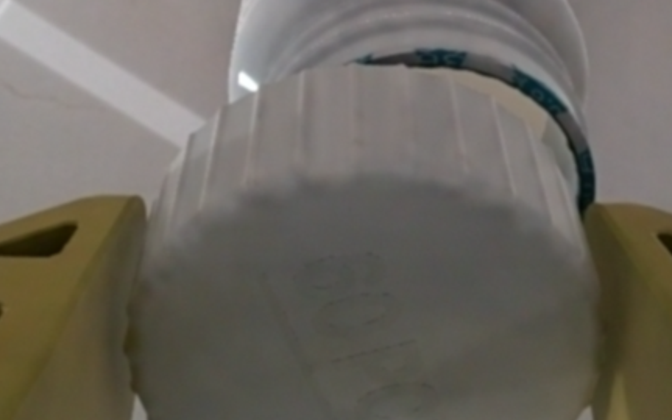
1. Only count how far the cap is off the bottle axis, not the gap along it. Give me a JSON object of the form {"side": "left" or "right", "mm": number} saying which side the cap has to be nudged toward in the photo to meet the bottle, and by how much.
{"side": "right", "mm": 6.4}
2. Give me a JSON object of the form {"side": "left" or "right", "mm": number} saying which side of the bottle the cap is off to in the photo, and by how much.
{"side": "left", "mm": 6.4}
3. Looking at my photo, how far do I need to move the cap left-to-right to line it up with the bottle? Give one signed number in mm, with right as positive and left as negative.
+6.4 mm
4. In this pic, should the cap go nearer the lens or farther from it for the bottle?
Nearer
